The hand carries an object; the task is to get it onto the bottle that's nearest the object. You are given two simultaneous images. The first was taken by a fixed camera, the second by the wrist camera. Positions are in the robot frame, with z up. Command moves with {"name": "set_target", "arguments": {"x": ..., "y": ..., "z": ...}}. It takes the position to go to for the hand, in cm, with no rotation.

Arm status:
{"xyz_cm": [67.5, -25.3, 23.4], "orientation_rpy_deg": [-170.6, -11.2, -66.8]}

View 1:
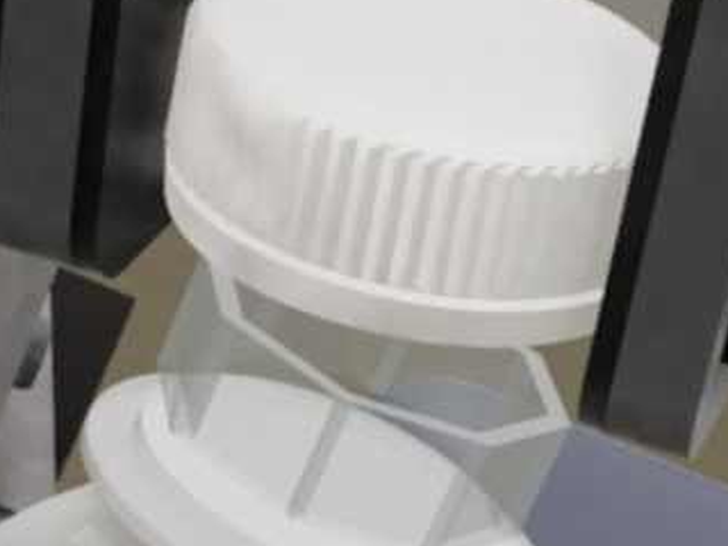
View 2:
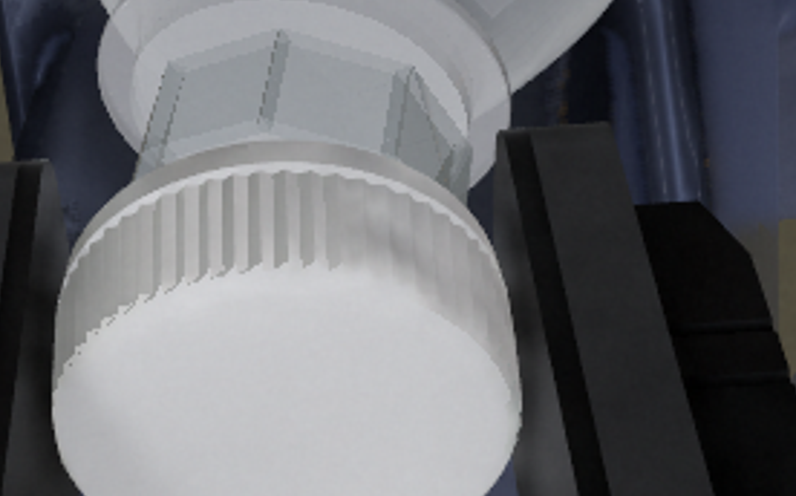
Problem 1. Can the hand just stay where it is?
{"name": "set_target", "arguments": {"x": 67.5, "y": -25.3, "z": 23.4}}
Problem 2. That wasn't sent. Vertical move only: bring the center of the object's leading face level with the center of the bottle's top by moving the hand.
{"name": "set_target", "arguments": {"x": 67.5, "y": -25.3, "z": 22.6}}
